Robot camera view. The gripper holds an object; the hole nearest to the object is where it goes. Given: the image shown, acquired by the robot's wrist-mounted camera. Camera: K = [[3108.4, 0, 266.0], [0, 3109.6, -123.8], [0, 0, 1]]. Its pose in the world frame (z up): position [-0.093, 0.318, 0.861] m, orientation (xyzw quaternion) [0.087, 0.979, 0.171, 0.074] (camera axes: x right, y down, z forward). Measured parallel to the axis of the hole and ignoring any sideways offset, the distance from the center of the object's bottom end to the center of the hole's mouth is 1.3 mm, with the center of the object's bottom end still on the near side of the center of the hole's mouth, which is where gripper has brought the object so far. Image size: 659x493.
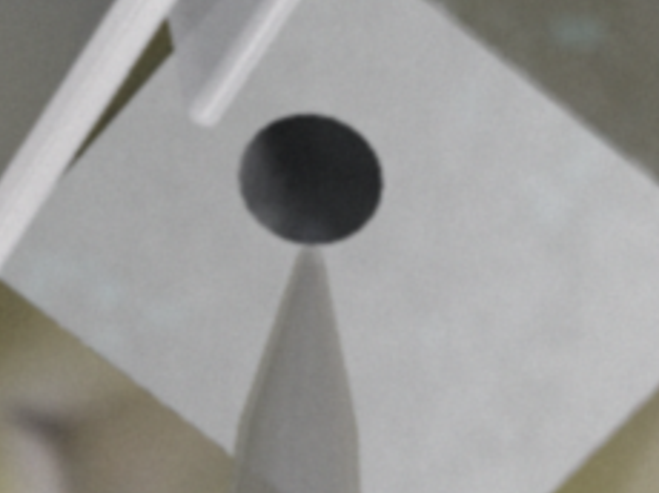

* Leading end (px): x=310, y=256
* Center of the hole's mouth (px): x=310, y=180
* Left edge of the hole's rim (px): x=239, y=163
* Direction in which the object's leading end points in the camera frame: [0.04, -0.23, 0.97]
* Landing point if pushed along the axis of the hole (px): x=312, y=248
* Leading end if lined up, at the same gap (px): x=308, y=187
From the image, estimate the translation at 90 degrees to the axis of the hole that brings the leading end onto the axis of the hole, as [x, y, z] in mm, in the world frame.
[-1.0, -6.0, 0.0]
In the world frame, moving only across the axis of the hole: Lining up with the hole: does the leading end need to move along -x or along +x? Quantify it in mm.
-x, 1.0 mm
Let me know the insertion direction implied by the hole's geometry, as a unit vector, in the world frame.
[0.00, 0.00, -1.00]
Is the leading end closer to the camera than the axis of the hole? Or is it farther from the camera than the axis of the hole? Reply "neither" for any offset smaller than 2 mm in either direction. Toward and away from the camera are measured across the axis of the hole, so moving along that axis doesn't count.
Farther
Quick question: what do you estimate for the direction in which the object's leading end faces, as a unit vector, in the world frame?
[0.10, 0.11, -0.99]
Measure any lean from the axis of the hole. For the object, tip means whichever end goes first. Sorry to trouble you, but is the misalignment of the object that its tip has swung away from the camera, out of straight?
Yes
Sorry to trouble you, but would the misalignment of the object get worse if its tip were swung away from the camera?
Yes
